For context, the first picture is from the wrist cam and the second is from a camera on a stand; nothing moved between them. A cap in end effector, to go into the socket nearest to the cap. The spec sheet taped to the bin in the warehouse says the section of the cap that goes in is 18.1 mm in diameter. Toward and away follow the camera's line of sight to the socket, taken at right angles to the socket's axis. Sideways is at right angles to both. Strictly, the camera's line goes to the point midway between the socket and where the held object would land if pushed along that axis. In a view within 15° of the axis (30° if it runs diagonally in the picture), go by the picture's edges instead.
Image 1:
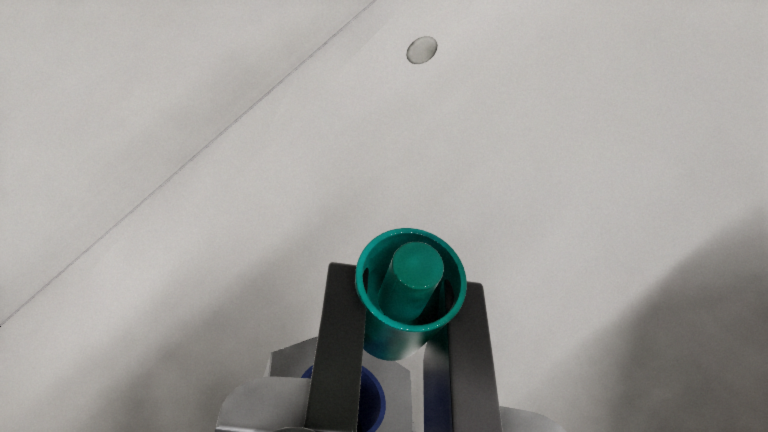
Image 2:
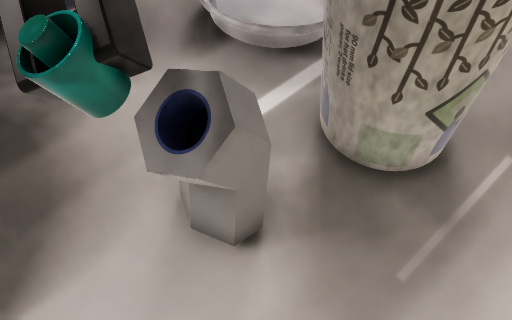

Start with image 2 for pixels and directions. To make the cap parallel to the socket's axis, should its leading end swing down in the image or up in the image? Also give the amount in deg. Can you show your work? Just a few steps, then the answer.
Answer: Leading end at [107, 93]
20 mm back along its center line: [56, 49]
If it were straight, that would be at [50, 69]
The difference has a component of 20.7 px up in the image
At about 4.24 px/mm, that's 20.7 / 4.24 = 4.9 mm
Its rear end leans asin(4.9 / 20) = 14° that way, so its leading end points down in the image
So: 14 degrees up

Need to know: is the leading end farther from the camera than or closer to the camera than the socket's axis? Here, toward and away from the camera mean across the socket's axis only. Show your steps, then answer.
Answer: Image 2: leading end at [107, 93], socket at [182, 121]
Image 1: leading end at [389, 323], socket at [341, 399]
Let g be the gap along the axis, d the offset away from image 2's camera, and s the offset downward in image 2
s ≈ 1.1 mm
In image 2 it looks 20.9 mm out along the axis: 0.6 g + 0.8 d = 20.9
In image 1 it looks 16.9 mm out along the axis: 0.5 g - 0.33 d + 0.8 s = 16.9
Solving: g = 33.0 mm, d = 1.4 mm
So: farther
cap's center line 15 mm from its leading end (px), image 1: [403, 294]
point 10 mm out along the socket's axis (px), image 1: [352, 377]
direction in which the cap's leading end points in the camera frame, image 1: [-0.16, 0.48, 0.86]
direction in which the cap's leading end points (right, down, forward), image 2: [0.40, 0.43, 0.81]
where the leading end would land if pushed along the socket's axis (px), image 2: [177, 123]
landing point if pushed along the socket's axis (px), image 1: [349, 401]

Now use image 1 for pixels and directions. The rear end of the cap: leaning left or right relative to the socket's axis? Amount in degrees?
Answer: 1 degree left
